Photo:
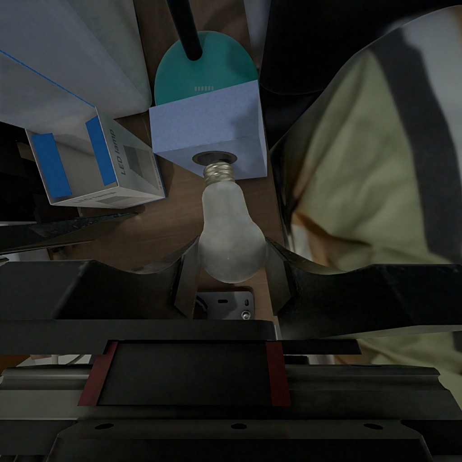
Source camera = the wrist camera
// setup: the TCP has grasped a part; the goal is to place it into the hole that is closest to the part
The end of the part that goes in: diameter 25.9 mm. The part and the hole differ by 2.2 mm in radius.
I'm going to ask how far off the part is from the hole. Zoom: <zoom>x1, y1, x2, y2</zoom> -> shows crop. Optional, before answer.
<zoom>160, 140, 320, 300</zoom>
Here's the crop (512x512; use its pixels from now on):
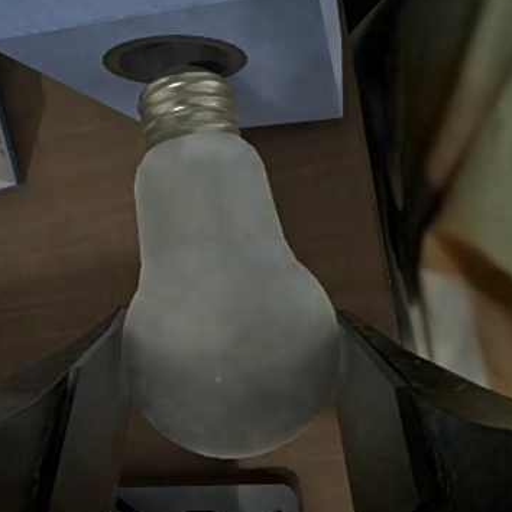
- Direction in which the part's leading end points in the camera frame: [-0.18, -0.98, 0.02]
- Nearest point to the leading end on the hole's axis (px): (176, 70)
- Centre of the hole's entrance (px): (175, 63)
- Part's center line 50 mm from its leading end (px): (213, 253)
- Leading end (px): (179, 72)
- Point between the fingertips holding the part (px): (230, 306)
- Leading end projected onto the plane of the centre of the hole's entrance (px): (179, 65)
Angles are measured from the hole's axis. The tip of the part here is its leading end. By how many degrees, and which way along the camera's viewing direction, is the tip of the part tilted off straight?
8° away from the camera
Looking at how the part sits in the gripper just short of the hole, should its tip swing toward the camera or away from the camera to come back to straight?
Its tip should swing 8° toward the camera.
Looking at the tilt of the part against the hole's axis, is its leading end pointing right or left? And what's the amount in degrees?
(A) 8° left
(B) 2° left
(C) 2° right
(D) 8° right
A
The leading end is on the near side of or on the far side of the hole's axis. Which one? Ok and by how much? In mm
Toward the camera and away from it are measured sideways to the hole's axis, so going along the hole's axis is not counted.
Far side, 1.6 mm
